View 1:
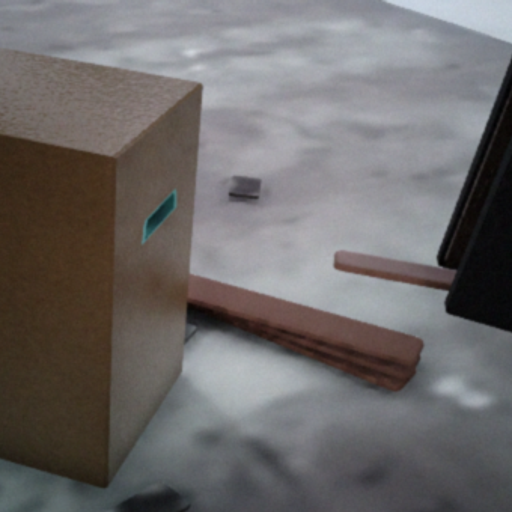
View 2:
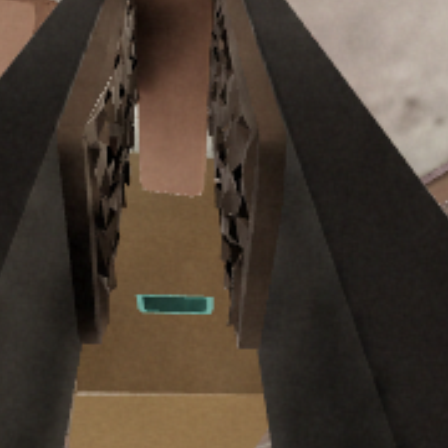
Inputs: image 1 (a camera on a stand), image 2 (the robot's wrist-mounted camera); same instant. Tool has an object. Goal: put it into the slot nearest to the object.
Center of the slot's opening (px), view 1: (160, 214)
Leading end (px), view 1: (334, 257)
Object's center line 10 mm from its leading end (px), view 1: (389, 268)
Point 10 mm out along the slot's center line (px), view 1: (212, 225)
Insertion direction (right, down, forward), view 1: [-0.95, -0.22, 0.23]
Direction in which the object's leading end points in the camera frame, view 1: [-0.98, -0.19, 0.08]
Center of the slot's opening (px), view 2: (175, 304)
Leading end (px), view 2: (171, 193)
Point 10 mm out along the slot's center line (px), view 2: (183, 278)
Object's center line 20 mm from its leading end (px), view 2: (172, 111)
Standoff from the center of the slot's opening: 31.7 mm
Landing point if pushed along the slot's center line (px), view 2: (149, 286)
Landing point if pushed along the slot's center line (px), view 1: (170, 222)
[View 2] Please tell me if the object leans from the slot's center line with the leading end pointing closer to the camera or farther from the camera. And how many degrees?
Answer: 0 degrees
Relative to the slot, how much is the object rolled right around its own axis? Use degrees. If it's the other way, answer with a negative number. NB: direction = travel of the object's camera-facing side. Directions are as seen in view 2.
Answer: -13
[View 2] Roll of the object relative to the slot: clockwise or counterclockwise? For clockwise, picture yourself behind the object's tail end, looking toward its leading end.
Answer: Clockwise
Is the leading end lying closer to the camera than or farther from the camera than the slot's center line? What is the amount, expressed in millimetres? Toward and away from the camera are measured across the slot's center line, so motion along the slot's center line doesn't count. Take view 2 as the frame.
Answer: 2.3 mm farther
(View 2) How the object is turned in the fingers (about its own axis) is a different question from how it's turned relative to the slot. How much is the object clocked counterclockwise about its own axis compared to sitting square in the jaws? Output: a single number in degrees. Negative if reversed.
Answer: -8
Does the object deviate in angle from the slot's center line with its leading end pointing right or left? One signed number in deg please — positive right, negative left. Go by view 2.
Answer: 9
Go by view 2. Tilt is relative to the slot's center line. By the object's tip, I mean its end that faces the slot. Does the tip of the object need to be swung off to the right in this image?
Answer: No.
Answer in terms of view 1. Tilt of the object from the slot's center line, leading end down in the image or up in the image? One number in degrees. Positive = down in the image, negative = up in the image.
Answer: 2
